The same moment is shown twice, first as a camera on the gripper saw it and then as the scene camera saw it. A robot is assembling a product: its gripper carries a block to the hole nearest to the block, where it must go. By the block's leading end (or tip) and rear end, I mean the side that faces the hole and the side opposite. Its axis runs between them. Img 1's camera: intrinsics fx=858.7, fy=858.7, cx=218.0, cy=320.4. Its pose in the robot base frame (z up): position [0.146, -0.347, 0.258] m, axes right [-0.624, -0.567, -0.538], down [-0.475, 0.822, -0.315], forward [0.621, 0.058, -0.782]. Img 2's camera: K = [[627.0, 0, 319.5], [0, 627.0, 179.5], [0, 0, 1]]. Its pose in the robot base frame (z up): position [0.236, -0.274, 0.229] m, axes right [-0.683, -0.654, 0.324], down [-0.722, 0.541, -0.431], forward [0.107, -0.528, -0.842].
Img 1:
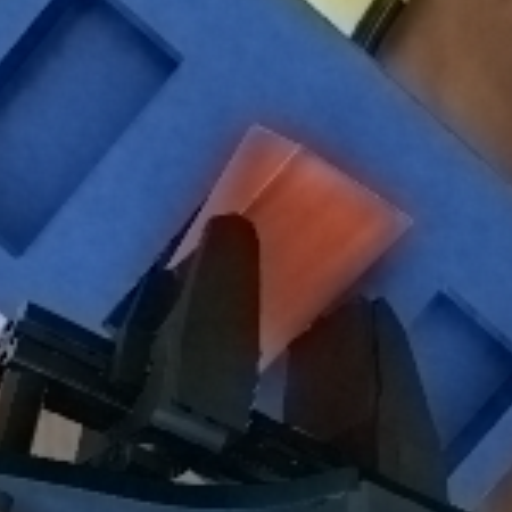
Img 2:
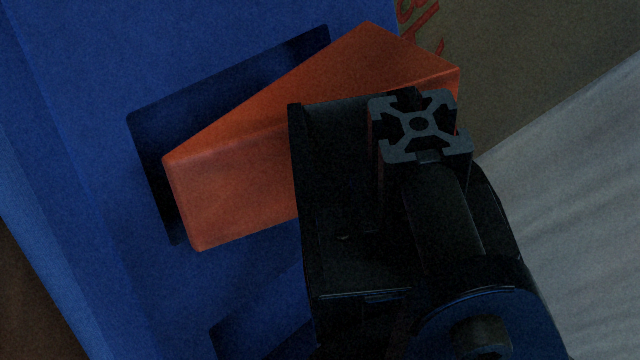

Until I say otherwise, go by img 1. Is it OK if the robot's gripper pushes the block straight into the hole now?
No. Tilt the block's rear end 15° to the left and 16° toward the top of the picture, pivoting on its leading end. Roll it 10° clockwise, as seen from its rear end. Then slide it straight in.

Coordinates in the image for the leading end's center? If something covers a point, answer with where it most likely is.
(235, 272)

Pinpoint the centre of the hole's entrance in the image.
(232, 271)

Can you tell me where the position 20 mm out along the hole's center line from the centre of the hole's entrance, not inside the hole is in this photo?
(235, 274)

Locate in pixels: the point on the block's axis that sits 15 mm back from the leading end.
(257, 295)

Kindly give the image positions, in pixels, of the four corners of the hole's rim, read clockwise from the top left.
(265, 126), (368, 216), (200, 412), (97, 327)

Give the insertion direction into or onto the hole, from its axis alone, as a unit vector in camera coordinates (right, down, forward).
[-0.02, -0.08, 1.00]

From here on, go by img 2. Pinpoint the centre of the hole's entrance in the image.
(255, 127)

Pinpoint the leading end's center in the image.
(279, 131)

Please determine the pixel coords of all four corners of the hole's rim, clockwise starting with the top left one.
(121, 116), (326, 22), (351, 134), (173, 247)

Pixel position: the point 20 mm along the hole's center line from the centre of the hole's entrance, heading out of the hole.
(315, 137)

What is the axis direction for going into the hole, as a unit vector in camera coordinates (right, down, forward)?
[-0.70, -0.16, 0.70]

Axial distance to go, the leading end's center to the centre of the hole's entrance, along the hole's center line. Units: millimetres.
8.2 mm

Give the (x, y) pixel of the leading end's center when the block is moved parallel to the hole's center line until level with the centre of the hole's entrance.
(256, 127)

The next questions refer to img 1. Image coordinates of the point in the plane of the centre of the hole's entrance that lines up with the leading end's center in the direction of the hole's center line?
(234, 271)

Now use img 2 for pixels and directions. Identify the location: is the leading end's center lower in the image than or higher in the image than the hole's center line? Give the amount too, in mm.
0.1 mm lower
